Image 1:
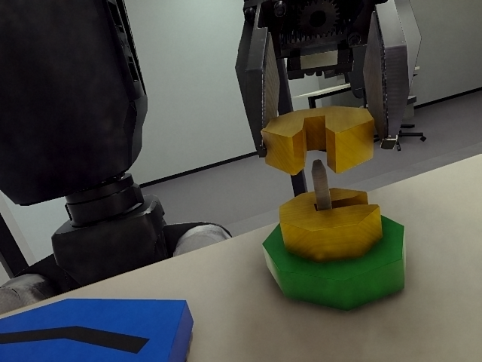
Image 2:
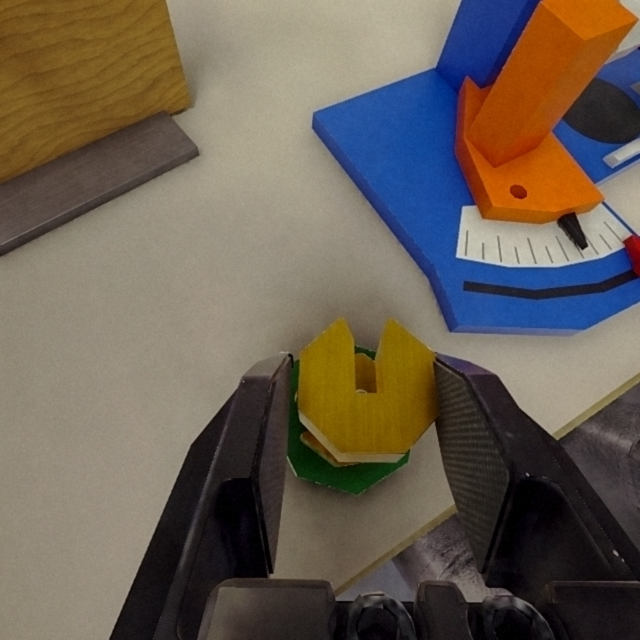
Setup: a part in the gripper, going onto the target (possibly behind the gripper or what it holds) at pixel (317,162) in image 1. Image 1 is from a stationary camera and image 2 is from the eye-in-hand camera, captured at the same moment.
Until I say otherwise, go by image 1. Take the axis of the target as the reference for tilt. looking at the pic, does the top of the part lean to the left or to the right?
right

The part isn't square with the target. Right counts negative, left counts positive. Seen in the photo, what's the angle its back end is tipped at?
-5°

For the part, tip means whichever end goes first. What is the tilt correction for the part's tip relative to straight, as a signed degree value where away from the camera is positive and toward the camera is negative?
-8°

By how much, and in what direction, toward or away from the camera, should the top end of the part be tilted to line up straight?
8° away from the camera

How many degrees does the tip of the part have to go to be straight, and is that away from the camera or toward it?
8°, toward the camera
